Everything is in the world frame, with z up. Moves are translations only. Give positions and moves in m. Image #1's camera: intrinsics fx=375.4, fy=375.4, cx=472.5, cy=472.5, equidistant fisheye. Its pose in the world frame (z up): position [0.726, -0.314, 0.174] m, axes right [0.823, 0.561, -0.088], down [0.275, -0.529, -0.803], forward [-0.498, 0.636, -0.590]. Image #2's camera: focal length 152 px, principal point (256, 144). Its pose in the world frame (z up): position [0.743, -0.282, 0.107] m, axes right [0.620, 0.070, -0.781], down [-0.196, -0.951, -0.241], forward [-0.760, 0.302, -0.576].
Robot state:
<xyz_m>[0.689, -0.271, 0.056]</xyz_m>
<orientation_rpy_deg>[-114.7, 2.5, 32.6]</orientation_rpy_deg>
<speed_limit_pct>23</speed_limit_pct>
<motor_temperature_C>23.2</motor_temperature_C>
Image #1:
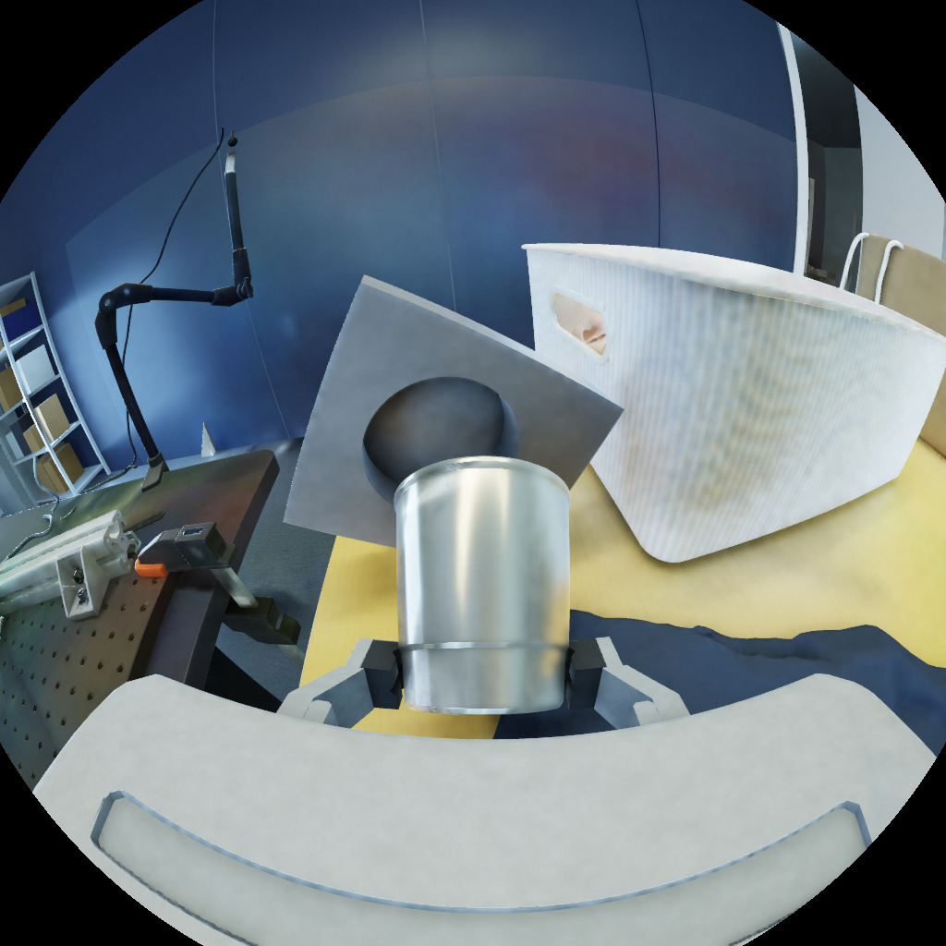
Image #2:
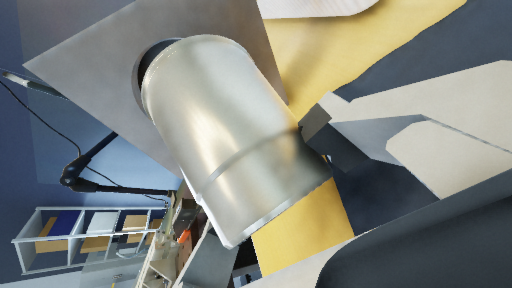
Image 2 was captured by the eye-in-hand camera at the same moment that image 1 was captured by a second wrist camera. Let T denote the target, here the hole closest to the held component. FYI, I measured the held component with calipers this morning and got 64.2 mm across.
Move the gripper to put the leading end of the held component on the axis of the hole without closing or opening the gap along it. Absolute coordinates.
[0.684, -0.277, 0.061]

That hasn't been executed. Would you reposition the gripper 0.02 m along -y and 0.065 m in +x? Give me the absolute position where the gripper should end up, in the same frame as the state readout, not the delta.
[0.754, -0.291, 0.056]

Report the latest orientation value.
[-114.7, 2.5, 32.6]
